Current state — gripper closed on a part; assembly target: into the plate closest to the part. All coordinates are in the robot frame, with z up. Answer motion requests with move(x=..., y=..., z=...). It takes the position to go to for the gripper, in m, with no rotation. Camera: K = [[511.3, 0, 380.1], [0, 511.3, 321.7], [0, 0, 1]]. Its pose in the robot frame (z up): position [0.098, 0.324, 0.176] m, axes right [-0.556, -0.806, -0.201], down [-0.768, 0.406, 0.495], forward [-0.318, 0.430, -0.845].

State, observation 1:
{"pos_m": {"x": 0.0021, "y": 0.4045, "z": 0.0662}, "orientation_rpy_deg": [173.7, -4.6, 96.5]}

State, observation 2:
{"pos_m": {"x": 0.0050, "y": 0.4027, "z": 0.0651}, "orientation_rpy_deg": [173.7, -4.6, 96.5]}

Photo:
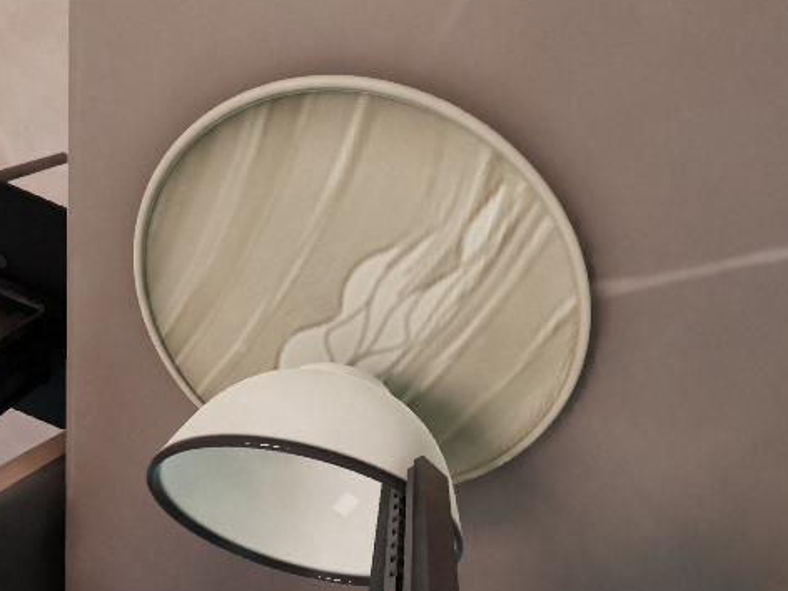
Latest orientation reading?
[173.7, -4.6, 96.5]
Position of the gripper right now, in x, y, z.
{"x": 0.0050, "y": 0.4027, "z": 0.0651}
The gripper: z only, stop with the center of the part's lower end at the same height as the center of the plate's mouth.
move(x=0.0050, y=0.4027, z=0.0494)
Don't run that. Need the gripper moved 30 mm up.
move(x=0.0050, y=0.4027, z=0.0951)
